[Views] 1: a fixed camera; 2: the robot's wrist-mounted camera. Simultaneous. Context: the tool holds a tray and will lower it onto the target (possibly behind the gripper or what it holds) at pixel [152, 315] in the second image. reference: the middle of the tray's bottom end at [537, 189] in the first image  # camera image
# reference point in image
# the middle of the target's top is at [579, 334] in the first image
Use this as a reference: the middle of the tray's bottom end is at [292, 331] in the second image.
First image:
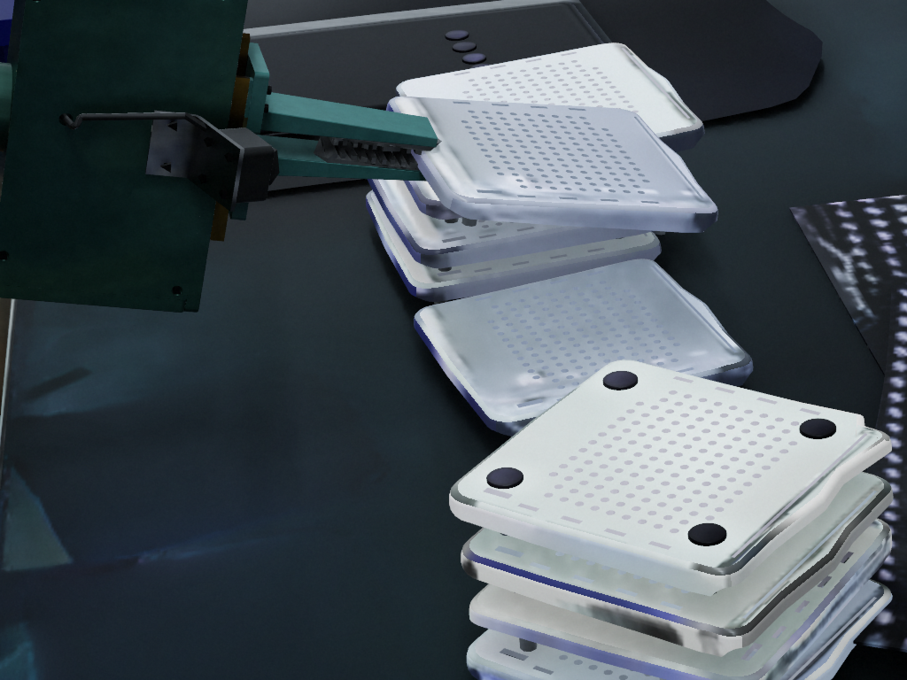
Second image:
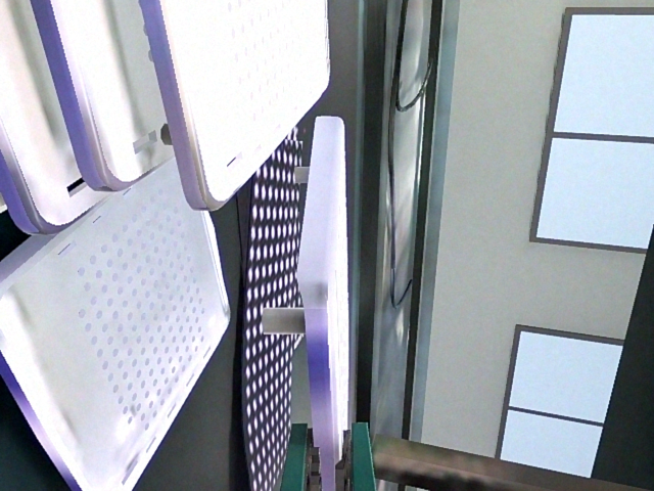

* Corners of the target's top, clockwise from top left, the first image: [406, 309], [655, 252], [761, 360], [494, 424]
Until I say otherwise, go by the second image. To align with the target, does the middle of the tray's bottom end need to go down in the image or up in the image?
Down
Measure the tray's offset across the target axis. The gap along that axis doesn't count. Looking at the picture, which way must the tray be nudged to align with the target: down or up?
Down
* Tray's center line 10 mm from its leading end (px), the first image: [541, 168]
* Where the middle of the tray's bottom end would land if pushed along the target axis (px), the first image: [547, 325]
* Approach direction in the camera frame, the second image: [-0.96, -0.11, 0.26]
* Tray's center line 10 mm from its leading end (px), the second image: [320, 331]
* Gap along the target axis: 65 mm
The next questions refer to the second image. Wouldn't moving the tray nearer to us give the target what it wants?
No
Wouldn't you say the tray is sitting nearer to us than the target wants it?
Yes
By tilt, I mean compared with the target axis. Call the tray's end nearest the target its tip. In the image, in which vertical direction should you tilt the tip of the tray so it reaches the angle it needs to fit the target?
Up
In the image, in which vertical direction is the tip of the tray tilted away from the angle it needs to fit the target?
Down
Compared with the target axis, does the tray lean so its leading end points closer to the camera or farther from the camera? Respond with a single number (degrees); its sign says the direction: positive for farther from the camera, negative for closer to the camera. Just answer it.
-10
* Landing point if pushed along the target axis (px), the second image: [129, 305]
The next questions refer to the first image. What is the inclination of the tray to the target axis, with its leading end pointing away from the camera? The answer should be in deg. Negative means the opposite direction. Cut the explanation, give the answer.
-3
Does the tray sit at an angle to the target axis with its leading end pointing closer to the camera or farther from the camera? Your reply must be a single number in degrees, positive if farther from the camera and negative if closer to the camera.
-3
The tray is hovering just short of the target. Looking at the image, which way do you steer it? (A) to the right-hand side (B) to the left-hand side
A
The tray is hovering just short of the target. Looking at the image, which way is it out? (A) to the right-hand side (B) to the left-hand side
B
